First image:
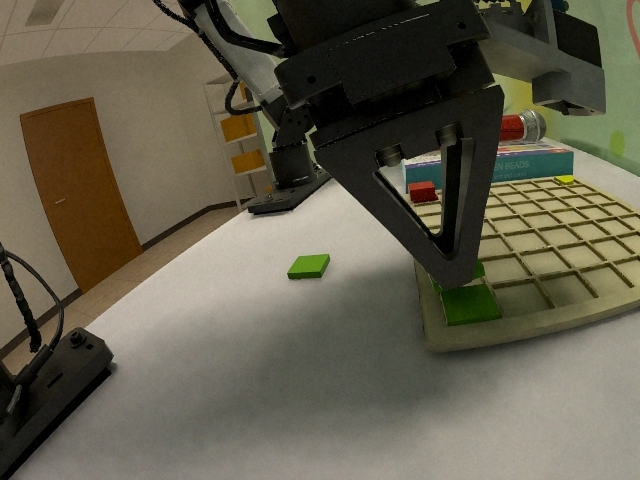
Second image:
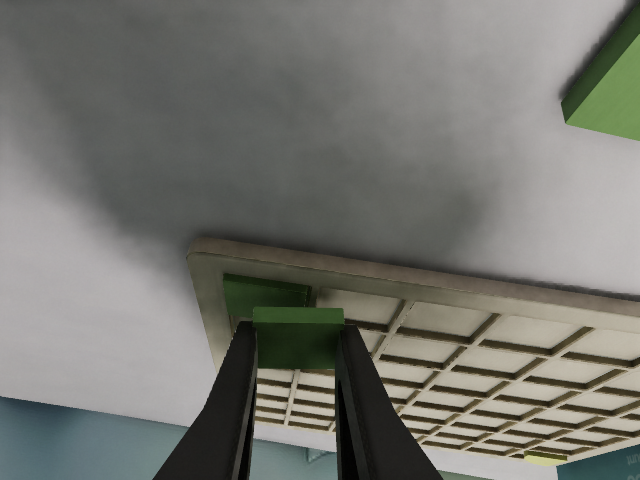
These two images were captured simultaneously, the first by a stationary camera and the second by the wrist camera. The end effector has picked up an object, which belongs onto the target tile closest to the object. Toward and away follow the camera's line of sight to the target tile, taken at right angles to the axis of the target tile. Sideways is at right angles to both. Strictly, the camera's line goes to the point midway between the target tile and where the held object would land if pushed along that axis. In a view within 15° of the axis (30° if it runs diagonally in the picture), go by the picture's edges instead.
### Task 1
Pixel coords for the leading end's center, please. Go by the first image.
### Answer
(454, 273)
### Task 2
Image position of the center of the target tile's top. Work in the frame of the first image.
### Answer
(468, 301)
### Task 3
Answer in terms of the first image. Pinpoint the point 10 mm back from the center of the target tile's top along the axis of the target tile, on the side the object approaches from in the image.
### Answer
(469, 283)
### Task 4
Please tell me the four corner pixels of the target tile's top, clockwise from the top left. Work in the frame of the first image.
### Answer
(439, 289), (486, 282), (501, 314), (447, 322)
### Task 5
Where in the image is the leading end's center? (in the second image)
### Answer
(297, 331)
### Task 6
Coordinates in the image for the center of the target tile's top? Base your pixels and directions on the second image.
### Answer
(264, 305)
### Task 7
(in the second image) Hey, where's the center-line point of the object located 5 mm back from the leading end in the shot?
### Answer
(297, 346)
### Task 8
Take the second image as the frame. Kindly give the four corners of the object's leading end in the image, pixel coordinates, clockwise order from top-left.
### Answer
(253, 306), (343, 307), (336, 354), (256, 353)
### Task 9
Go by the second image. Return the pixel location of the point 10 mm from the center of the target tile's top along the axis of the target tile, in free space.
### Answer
(258, 334)
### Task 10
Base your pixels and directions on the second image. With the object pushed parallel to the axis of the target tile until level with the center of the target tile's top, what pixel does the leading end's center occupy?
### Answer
(302, 304)
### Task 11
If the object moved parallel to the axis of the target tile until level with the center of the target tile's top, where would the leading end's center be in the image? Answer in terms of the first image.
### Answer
(454, 288)
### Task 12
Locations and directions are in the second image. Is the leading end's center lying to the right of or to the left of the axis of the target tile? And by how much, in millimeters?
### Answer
Right, 11.5 mm
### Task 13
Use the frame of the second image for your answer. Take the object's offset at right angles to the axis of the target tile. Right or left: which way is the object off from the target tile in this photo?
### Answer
It's off to the right.
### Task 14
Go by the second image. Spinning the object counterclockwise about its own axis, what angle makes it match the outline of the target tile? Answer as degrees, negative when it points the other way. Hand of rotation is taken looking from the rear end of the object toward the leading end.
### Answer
-3.0
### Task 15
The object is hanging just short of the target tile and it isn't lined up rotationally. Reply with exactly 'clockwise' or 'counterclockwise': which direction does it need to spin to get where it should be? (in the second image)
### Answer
clockwise
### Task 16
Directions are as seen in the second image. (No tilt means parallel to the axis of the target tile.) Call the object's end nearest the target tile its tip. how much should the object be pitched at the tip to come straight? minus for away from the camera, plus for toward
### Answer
+12.0°
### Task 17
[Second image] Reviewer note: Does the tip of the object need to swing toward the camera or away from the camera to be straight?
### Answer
The tip needs to swing 12.0° toward the camera.
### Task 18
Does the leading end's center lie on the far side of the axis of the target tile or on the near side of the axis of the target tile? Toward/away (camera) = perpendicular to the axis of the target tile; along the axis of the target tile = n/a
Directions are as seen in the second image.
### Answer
Near side
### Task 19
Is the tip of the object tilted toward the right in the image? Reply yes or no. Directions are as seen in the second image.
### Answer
no
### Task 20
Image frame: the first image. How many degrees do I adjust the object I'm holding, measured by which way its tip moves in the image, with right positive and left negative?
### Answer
-12.9°
